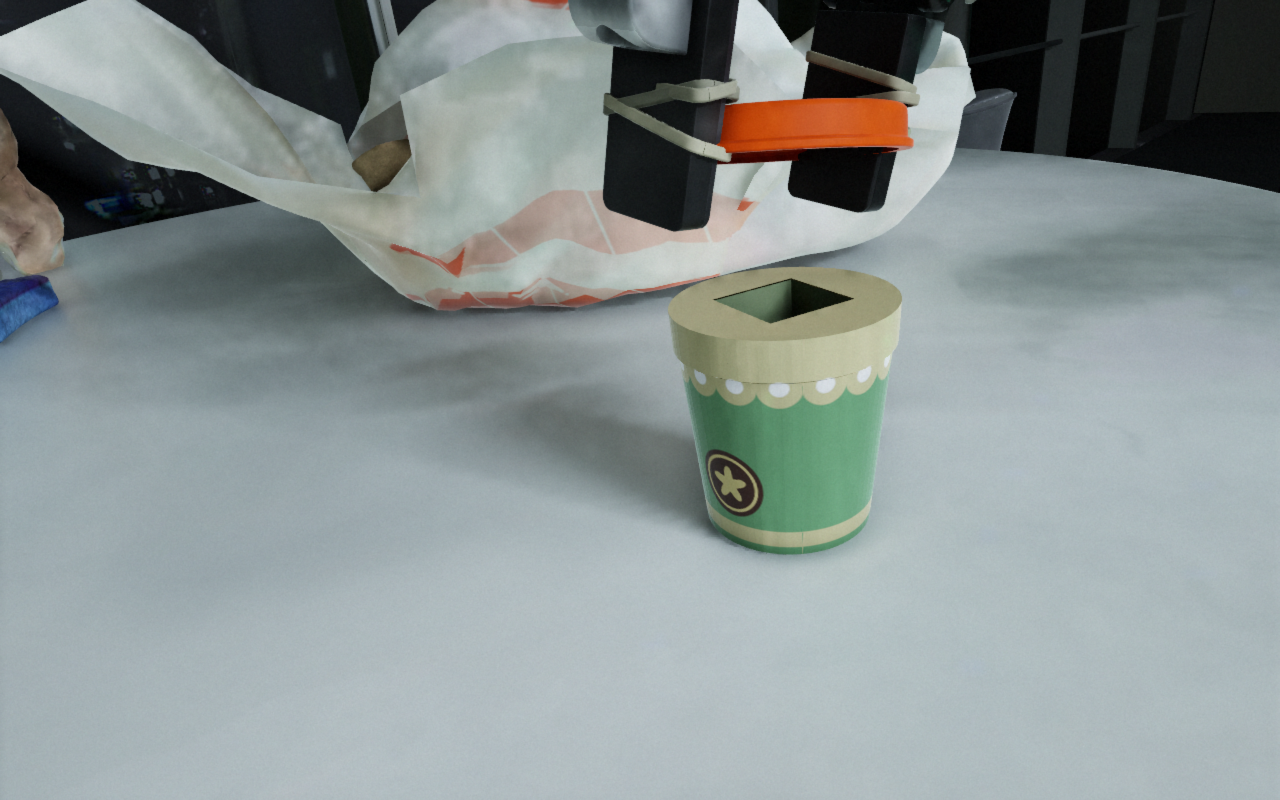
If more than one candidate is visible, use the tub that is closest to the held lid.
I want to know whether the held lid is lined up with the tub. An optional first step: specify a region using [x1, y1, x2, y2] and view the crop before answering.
[540, 0, 1020, 480]
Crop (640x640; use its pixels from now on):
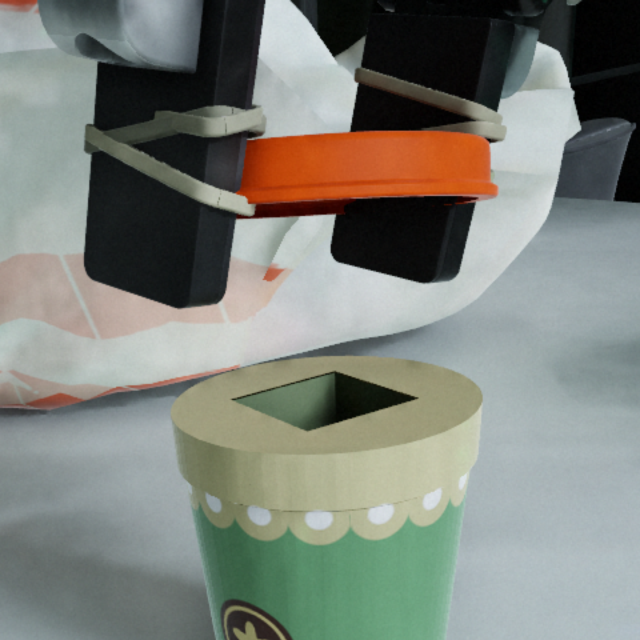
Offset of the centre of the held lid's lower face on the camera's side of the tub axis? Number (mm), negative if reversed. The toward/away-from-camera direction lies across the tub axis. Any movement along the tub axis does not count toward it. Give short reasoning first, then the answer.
Bottom at (306, 209), tub at (322, 398)
Gap along the axis ≈ 27.6 mm
Pushed straight on, it lands at (312, 393)
Its miss has a component of 6.1 px further from the camera
Scale that way ≈ 2.03 px/mm
Offset = 6.1 / 2.03 = 3.0 mm
Answer: -3.0
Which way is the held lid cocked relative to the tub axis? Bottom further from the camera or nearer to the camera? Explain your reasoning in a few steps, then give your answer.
If it were straight, the held lid would be seen about 82° from end-on
It's seen about 92° from end-on
Its top leans 92 - 82 = 10° further from the camera, so its bottom points nearer to the camera
Answer: Nearer
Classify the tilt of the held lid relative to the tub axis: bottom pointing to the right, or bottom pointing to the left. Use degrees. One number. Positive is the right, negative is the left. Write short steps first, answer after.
Bottom at (306, 209)
10 mm back along its center line: (306, 135)
If it were straight, that would be at (304, 135)
The difference has a component of 1.9 px to the right
At about 7.25 px/mm, that's 1.9 / 7.25 = 0.3 mm
Its top leans asin(0.3 / 10) = 2° that way, so its bottom points to the left
Answer: -2
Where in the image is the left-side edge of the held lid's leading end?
(130, 219)
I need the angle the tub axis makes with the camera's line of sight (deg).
72
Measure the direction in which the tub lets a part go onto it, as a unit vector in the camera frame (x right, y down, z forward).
[0.10, 0.90, 0.42]
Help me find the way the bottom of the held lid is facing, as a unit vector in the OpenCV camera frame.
[0.05, 0.97, 0.26]
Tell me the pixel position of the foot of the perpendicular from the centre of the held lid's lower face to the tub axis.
(317, 211)
